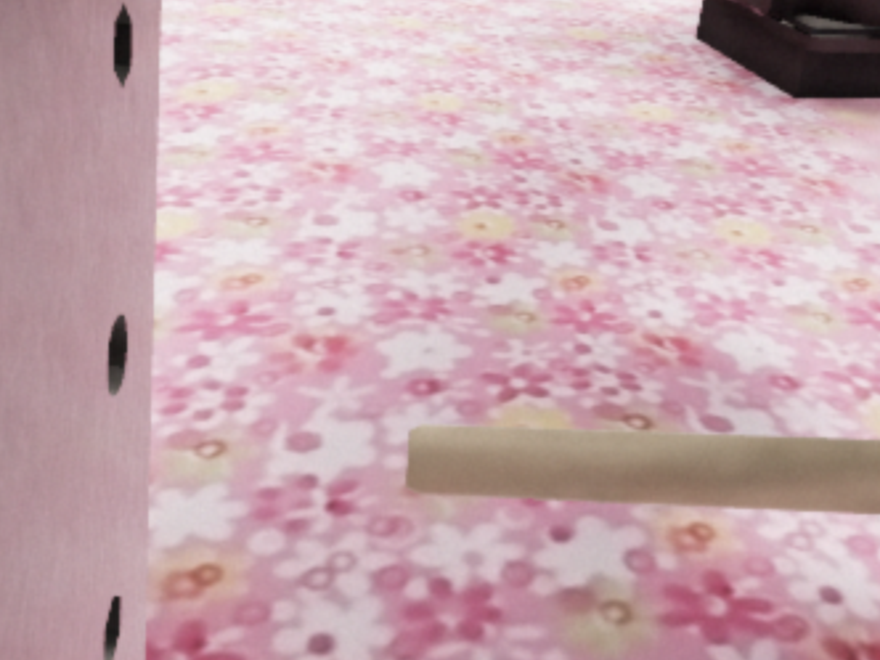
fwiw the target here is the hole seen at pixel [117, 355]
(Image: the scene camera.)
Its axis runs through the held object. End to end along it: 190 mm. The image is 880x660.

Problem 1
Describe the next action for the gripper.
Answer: Move the held object 5.8 mm up in the image and 4.6 mm farther from the camera. Then push it straight in.
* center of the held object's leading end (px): [407, 458]
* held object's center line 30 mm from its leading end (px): [843, 475]
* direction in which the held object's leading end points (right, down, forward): [-0.99, -0.06, -0.13]
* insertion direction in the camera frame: [-0.99, -0.07, -0.15]
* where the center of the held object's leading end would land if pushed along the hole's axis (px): [92, 443]
